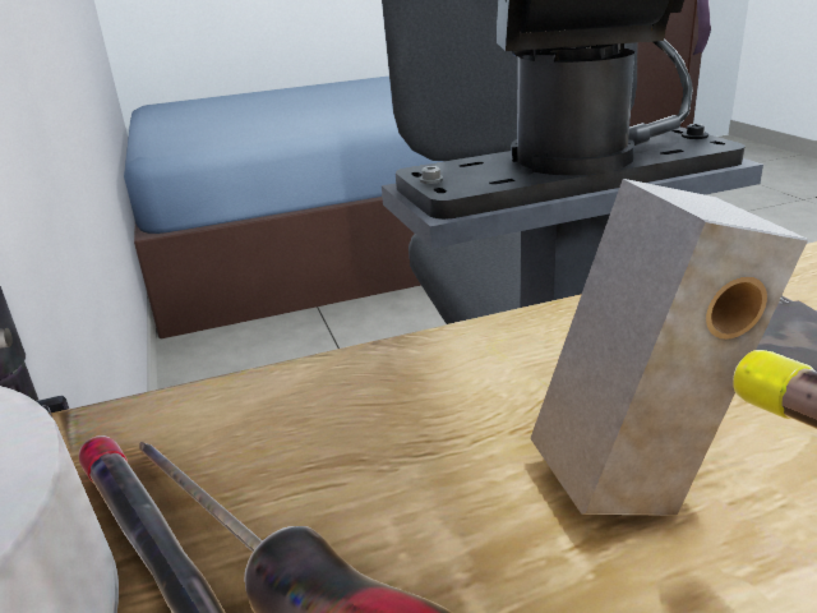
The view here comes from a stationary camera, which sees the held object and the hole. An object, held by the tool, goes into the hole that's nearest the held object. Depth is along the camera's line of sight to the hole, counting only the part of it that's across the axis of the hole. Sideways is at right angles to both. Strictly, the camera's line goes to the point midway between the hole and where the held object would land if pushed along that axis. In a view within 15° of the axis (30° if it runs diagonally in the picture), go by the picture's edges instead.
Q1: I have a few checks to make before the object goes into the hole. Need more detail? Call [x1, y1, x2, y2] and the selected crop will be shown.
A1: [557, 200, 817, 460]
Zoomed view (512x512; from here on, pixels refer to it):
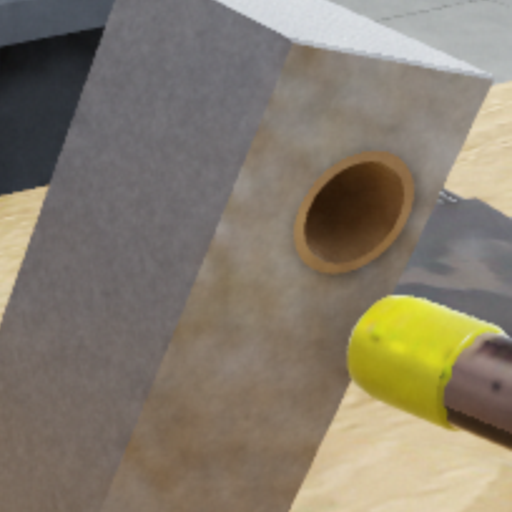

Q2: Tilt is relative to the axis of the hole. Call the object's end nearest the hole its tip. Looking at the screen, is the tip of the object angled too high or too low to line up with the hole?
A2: Too low

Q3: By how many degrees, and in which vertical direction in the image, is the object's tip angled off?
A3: 14° down

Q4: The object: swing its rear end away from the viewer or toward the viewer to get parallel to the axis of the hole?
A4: Toward

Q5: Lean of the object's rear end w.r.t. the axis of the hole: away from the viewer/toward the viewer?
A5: Away

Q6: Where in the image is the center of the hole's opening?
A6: (354, 213)

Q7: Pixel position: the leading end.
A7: (373, 339)

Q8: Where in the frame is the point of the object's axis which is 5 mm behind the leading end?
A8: (420, 357)

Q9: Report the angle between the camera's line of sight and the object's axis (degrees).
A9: 58

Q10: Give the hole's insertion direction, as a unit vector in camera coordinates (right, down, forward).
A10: [-0.25, -0.42, 0.87]

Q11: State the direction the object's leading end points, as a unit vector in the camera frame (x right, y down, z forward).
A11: [-0.46, -0.26, 0.85]

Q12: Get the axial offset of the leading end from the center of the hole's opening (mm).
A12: 12

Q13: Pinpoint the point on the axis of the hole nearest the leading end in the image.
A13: (439, 268)

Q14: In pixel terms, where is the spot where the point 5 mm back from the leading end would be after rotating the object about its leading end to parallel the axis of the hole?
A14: (409, 366)

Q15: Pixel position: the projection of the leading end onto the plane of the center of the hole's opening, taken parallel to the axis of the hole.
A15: (294, 280)
